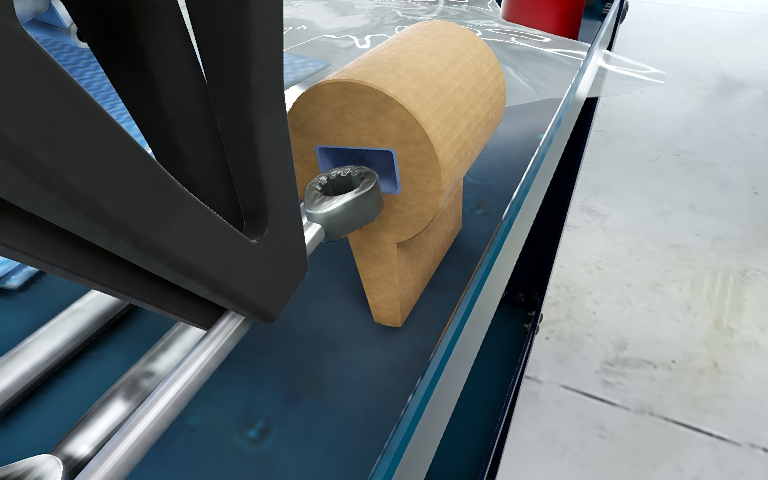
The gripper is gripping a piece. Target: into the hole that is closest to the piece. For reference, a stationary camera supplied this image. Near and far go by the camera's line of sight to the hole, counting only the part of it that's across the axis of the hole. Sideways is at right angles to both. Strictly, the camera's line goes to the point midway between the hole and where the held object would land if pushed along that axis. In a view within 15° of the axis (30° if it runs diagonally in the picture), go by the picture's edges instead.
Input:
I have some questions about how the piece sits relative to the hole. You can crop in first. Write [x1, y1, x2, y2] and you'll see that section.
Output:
[190, 100, 450, 360]
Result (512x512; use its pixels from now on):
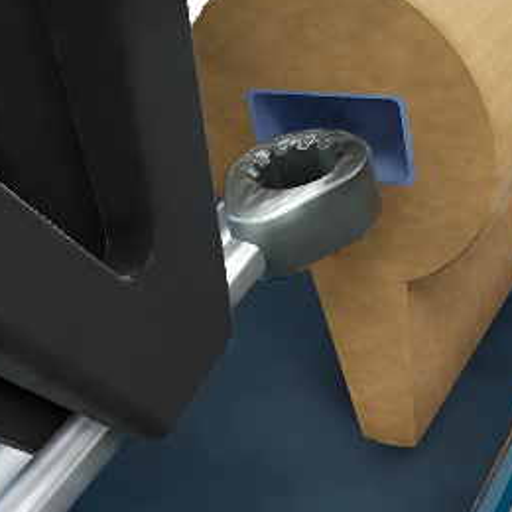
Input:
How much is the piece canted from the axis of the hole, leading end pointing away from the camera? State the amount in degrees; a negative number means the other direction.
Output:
-2
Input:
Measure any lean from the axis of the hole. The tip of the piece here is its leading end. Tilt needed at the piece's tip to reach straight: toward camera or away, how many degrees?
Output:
Away, 2°
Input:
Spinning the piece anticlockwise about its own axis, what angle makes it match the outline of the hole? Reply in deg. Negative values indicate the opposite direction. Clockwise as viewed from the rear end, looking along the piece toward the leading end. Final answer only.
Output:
-2
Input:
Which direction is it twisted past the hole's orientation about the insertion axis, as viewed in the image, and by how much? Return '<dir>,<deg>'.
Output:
counterclockwise,2
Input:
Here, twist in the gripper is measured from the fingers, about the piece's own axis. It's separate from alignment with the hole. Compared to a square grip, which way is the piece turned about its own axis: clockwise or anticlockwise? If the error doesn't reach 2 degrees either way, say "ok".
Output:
clockwise
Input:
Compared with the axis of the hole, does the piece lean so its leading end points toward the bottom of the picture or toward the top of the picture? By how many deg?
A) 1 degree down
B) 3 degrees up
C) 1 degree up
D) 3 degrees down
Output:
B
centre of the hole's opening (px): (330, 137)
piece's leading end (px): (336, 155)
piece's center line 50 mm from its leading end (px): (86, 451)
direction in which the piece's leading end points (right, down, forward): [0.40, -0.59, 0.70]
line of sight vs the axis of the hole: 39 degrees
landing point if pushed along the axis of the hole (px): (340, 150)
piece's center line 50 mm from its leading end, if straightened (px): (69, 419)
